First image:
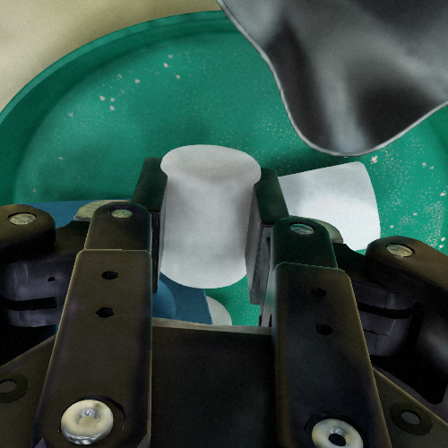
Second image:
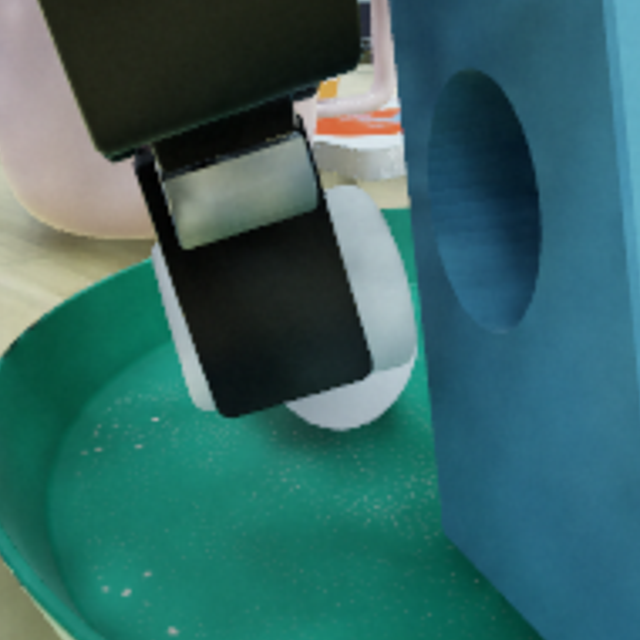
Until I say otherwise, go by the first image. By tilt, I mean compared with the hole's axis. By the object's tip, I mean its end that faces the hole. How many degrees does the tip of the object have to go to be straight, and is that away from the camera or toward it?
9°, away from the camera
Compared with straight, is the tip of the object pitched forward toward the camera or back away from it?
The tip is pitched forward toward the camera.
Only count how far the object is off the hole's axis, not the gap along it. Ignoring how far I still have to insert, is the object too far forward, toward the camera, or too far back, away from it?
It's too far back.
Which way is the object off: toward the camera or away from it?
Away from the camera, 14.3 mm.
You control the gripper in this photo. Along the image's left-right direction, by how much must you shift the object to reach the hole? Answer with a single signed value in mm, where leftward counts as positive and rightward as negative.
+23.0 mm
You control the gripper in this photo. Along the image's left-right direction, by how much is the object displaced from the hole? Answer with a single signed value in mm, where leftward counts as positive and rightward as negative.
-23.0 mm
